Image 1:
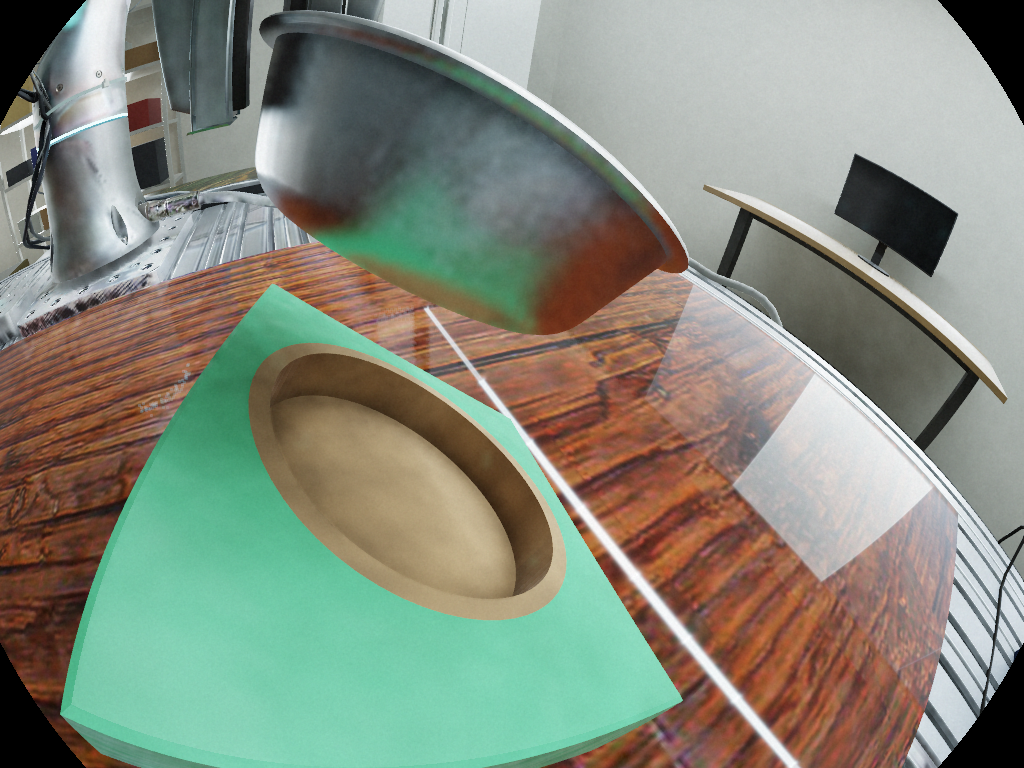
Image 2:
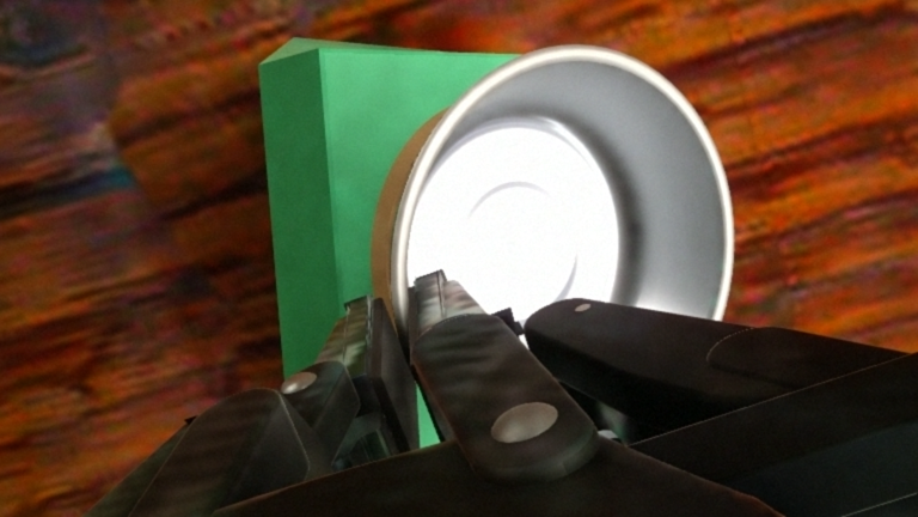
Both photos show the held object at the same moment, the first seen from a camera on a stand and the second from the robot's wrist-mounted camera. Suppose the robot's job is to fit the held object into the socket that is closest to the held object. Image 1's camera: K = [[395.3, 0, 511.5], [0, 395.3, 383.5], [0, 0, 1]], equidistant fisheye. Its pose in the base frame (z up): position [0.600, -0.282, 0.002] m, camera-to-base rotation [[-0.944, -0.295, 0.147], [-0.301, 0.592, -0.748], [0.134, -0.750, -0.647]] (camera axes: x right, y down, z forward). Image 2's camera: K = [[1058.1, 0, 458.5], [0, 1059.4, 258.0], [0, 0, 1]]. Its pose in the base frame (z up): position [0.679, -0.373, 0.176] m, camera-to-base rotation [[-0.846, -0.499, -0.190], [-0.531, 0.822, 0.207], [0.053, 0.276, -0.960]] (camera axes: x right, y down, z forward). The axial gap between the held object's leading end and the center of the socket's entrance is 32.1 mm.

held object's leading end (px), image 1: (411, 248)
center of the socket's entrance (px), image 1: (426, 456)
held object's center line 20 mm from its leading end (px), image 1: (473, 146)
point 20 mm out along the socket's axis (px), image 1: (485, 381)
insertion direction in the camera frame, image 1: [-0.62, 0.76, 0.20]
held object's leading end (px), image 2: (514, 249)
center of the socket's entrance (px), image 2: (503, 257)
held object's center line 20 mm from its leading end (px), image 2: (576, 260)
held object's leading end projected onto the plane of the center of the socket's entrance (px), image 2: (416, 249)
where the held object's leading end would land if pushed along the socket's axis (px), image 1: (317, 393)
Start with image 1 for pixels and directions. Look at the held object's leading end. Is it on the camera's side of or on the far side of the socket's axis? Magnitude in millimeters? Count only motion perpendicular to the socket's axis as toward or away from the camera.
camera's side, 5.0 mm
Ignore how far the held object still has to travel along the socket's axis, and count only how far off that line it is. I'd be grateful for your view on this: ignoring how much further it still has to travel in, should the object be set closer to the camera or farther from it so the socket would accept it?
farther
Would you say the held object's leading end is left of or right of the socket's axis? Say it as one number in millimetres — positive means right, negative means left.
-25.0
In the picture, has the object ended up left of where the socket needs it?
Yes
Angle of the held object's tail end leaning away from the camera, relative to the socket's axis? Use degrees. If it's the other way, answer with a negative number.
-8
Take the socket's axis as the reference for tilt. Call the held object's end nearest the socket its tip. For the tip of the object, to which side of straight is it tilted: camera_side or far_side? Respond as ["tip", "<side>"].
["tip", "far_side"]
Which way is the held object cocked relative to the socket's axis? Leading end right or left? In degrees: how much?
right, 6°
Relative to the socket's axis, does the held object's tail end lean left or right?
left
